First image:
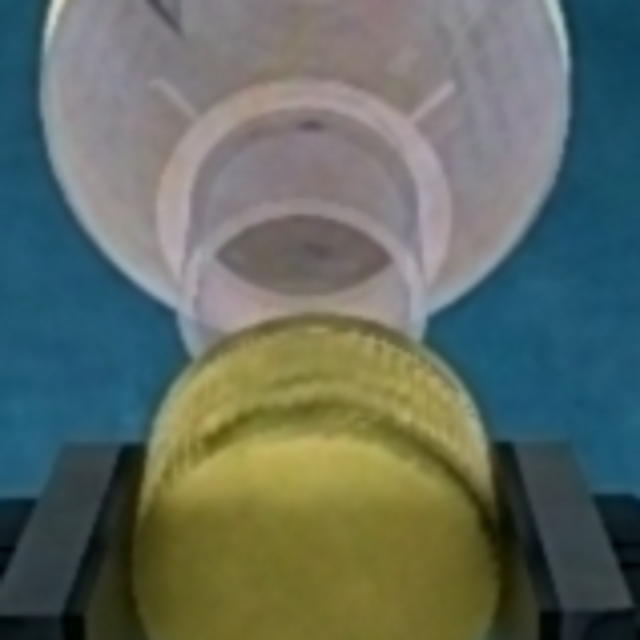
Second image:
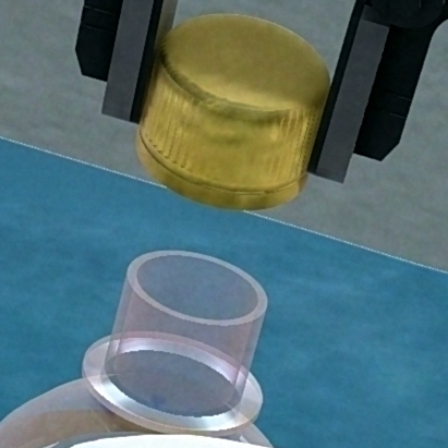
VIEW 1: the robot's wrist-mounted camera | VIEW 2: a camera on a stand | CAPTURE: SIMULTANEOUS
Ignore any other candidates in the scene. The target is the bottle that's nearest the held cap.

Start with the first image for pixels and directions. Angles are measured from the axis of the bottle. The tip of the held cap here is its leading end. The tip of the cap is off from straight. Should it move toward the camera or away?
toward
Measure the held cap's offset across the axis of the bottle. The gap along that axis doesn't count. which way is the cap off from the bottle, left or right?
right
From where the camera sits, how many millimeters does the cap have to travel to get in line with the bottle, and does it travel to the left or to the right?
2 mm, to the left
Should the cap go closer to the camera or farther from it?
Closer
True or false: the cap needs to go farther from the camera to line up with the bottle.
False
